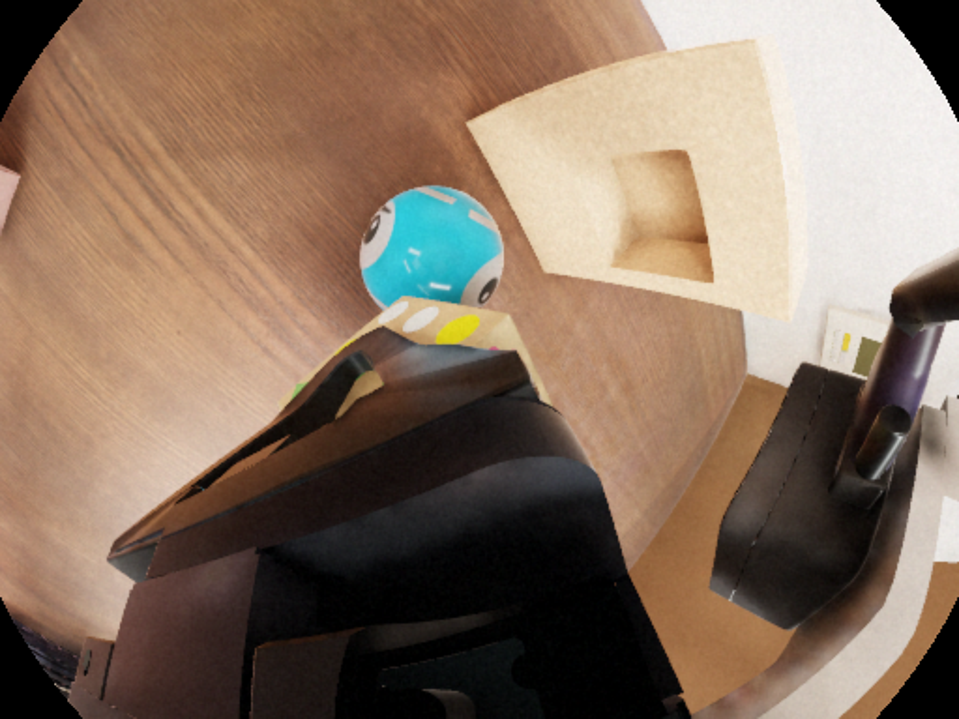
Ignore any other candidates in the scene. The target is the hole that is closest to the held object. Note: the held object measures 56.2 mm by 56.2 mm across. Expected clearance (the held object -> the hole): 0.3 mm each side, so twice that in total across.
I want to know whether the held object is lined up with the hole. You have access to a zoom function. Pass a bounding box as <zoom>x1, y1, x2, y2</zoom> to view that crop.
<zoom>390, 30, 900, 540</zoom>
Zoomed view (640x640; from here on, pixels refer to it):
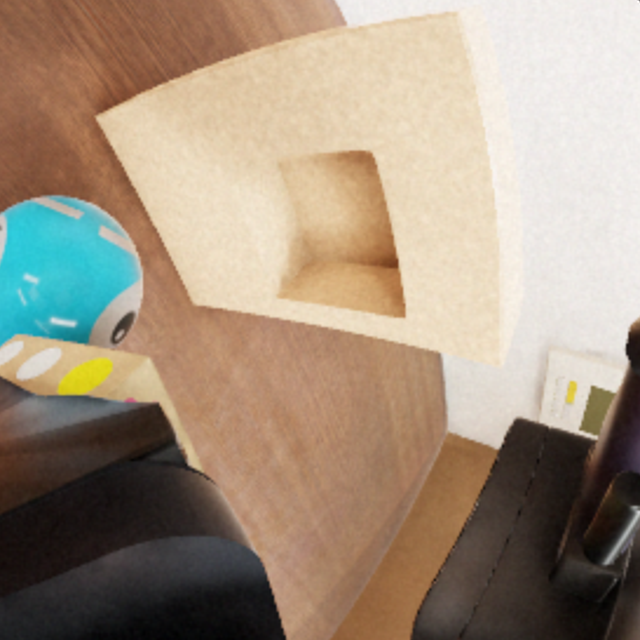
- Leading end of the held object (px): x=122, y=429
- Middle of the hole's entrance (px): x=316, y=236
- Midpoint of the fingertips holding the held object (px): x=39, y=480
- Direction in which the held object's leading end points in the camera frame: [0.68, -0.64, 0.35]
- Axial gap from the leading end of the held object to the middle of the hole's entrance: 89.3 mm
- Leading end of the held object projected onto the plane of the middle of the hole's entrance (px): x=307, y=244

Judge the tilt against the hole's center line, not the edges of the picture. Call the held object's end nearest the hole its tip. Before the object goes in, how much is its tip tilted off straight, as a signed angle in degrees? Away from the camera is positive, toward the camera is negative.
+6°

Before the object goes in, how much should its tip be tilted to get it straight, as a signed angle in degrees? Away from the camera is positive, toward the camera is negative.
-6°

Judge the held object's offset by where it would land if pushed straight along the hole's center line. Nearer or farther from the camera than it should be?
farther

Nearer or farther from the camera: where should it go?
nearer
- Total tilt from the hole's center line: 6°
